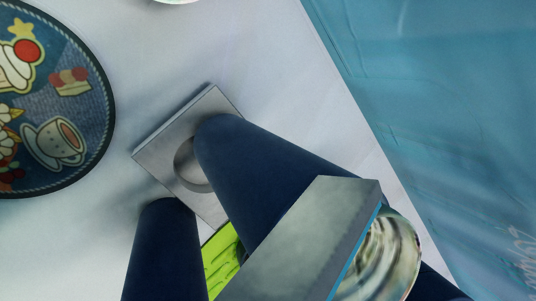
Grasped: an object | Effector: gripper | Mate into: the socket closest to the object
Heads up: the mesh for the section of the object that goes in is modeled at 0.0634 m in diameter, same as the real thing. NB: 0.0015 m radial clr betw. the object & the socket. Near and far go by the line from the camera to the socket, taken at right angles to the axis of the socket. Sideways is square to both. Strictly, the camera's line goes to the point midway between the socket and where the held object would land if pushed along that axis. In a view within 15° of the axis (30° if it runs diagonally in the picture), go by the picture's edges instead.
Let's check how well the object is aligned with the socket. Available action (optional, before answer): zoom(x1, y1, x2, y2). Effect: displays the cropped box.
zoom(120, 50, 340, 270)
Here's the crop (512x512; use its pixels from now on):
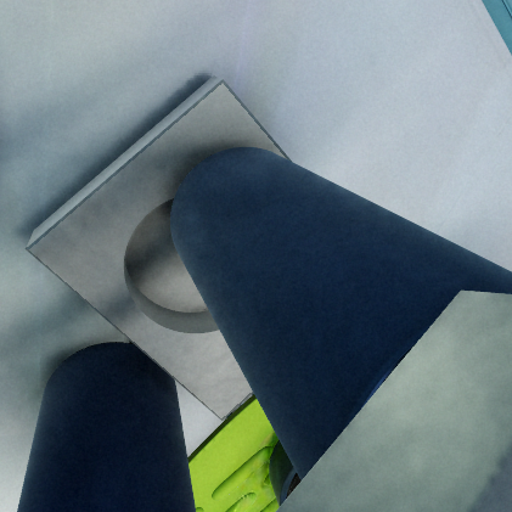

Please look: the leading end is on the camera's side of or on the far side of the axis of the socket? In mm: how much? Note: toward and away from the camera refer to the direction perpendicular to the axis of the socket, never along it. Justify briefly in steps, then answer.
Leading end at (243, 218), socket at (201, 265)
Gap along the axis ≈ 7.3 mm
Pushed straight in, it lands at (240, 214)
Its miss has a component of 28.4 px towards the camera
Scale that way ≈ 2.12 px/mm
Offset = 28.4 / 2.12 = 13.4 mm
Final answer: Camera's side, 13.4 mm

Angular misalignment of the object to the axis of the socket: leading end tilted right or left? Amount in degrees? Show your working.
Leading end at (243, 218)
50 mm back along its center line: (275, 249)
If it were straight, that would be at (266, 251)
The difference has a component of 9.3 px right
At about 2.72 px/mm, that's 9.3 / 2.72 = 3.4 mm
Its back end leans asin(3.4 / 50) = 4° that way, so its leading end points left
Final answer: Left, 4 degrees
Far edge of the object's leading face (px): (271, 276)
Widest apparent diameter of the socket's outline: 151 px
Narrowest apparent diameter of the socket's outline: 139 px
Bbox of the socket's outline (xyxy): [123, 193, 273, 333]
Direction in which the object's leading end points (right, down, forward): [-0.38, -0.25, 0.89]
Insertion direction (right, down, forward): [-0.31, -0.27, 0.91]
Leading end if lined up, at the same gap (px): (203, 270)
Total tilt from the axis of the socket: 4 degrees
